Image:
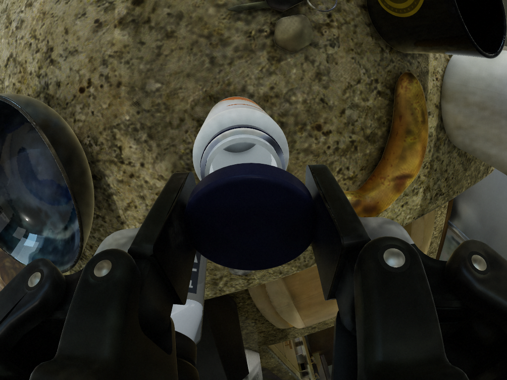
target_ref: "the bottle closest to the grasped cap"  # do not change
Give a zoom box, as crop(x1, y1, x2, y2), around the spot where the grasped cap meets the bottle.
crop(150, 110, 360, 320)
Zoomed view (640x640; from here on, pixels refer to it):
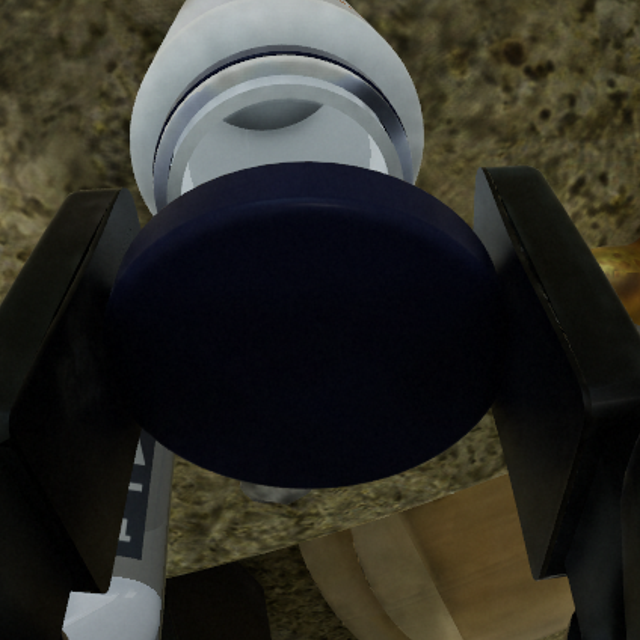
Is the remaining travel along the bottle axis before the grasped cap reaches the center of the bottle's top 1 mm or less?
No
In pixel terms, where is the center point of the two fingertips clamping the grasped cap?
(307, 250)
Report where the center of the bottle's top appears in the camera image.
(286, 199)
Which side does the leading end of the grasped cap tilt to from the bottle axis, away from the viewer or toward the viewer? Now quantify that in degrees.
8° toward
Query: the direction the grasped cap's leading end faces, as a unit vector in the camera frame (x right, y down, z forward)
[-0.01, -0.60, 0.80]
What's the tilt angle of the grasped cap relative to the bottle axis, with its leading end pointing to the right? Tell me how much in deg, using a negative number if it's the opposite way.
7
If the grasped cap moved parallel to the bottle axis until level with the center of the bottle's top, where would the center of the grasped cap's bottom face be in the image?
(286, 199)
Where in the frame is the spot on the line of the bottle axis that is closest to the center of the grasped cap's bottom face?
(307, 330)
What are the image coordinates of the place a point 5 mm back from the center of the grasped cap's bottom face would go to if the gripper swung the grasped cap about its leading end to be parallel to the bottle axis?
(311, 360)
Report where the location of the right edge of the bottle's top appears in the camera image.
(404, 181)
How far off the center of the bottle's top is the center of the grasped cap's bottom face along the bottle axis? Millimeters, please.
32 mm
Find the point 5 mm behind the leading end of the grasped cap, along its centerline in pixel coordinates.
(306, 366)
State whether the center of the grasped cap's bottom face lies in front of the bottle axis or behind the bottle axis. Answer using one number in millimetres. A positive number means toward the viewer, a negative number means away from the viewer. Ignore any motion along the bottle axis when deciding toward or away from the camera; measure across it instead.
0
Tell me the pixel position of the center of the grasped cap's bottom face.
(307, 330)
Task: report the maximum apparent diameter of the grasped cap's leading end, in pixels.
387
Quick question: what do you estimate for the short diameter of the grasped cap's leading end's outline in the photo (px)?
286
